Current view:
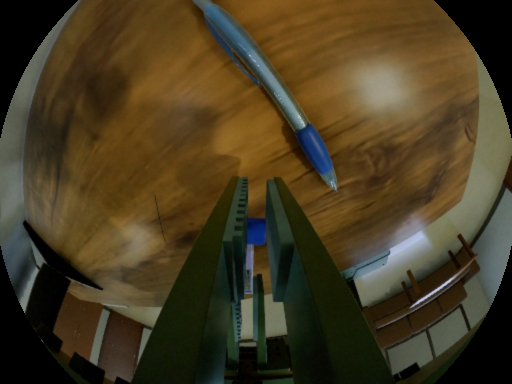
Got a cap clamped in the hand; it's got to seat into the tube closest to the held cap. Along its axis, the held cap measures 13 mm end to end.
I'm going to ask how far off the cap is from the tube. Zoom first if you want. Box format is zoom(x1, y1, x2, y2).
zoom(200, 200, 300, 300)
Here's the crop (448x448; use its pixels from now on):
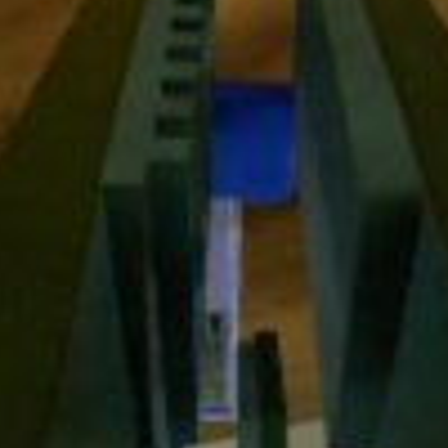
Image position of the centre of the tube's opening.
(196, 212)
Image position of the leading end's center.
(248, 190)
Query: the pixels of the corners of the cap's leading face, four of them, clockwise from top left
(206, 180), (290, 182), (291, 201), (204, 199)
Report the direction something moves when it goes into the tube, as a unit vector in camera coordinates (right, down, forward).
[-0.01, 0.79, 0.61]
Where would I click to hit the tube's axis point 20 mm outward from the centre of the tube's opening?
(189, 103)
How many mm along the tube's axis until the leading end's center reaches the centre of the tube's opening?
10.4 mm
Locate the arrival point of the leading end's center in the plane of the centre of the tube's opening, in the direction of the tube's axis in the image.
(247, 241)
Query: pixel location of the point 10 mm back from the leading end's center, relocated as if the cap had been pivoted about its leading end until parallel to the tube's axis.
(249, 132)
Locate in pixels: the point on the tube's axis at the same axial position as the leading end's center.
(193, 160)
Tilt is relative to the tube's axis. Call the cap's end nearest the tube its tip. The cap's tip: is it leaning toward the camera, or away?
toward
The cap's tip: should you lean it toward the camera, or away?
away
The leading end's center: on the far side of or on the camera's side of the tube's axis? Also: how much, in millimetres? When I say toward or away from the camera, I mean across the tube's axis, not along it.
4.4 mm to the camera's side
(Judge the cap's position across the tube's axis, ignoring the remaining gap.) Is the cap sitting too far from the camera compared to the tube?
No
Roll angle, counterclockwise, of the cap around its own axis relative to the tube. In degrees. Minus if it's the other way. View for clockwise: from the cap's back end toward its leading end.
-3
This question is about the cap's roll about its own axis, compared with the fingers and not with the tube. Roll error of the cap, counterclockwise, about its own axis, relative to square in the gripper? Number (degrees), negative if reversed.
-2
